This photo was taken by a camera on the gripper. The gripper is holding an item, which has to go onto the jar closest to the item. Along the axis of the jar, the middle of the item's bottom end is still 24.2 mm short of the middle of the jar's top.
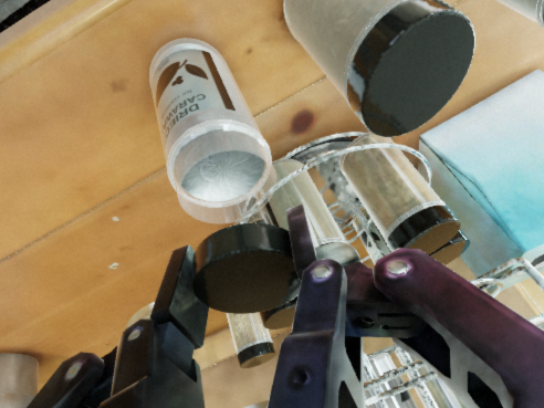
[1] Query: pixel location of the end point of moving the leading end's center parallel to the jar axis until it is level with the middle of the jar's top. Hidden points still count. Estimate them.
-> (235, 217)
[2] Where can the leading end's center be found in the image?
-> (249, 260)
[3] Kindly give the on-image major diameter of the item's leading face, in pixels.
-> 110
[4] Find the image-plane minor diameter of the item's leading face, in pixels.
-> 67
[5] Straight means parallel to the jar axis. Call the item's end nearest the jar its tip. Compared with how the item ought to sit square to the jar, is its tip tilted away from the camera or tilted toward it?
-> Away from the camera
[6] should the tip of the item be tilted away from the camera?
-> no
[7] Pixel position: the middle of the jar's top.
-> (229, 190)
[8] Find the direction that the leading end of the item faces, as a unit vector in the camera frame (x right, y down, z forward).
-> [-0.18, -0.77, 0.61]
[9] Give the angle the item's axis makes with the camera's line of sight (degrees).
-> 53
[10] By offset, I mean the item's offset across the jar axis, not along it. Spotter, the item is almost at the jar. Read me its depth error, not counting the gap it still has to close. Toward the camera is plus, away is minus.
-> -17 mm
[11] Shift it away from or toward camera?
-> Toward
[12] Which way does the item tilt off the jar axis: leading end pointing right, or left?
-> right
